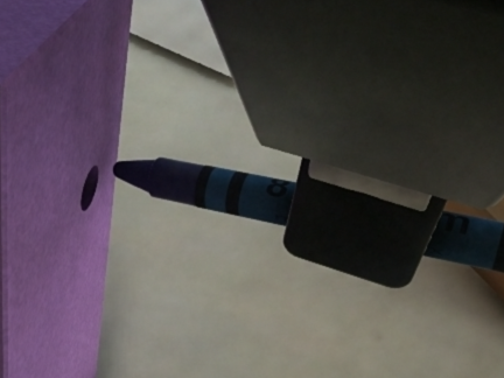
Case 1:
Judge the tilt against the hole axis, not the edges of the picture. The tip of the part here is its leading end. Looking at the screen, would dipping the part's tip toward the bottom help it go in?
No
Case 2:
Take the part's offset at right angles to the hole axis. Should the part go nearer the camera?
Yes
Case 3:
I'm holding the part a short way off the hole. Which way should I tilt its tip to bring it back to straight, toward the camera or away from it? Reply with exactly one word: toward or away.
toward
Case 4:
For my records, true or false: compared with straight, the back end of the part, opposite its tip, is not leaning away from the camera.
True
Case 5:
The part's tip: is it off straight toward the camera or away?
Away, by 10°.
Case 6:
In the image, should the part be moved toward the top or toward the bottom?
Bottom
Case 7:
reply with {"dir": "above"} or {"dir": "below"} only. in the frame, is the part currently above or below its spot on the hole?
{"dir": "above"}
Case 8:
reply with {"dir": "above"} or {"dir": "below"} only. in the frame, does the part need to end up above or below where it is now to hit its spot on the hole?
{"dir": "below"}
